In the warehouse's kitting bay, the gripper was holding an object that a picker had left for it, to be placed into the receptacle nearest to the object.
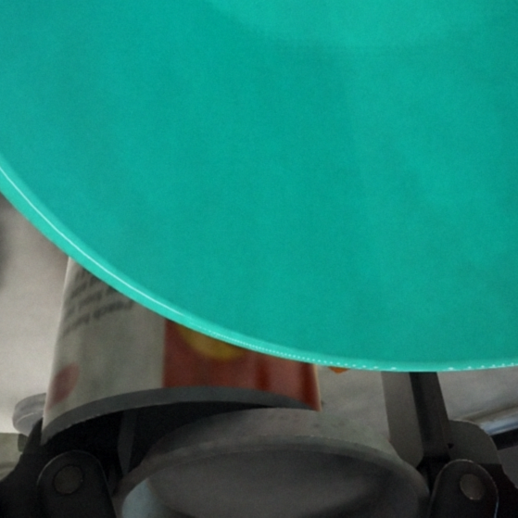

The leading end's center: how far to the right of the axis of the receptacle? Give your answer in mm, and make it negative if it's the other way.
18
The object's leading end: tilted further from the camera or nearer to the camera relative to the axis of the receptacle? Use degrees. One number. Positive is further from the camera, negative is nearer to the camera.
9
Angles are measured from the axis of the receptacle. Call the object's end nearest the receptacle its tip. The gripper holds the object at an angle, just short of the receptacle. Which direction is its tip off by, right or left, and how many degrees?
Right, 4 degrees
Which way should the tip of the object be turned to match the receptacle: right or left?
Left
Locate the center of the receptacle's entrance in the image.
(187, 454)
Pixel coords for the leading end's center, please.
(271, 473)
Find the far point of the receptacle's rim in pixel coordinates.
(195, 489)
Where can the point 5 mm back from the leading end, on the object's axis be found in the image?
(271, 497)
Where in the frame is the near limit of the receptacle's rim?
(176, 403)
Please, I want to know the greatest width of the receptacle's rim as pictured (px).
278 px
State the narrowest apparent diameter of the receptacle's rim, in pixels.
86 px
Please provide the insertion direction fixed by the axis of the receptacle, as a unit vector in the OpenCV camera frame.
[-0.10, -0.77, 0.63]
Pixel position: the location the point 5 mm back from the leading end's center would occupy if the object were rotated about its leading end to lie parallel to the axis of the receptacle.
(272, 498)
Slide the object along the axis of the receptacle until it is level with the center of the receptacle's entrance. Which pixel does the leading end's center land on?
(268, 446)
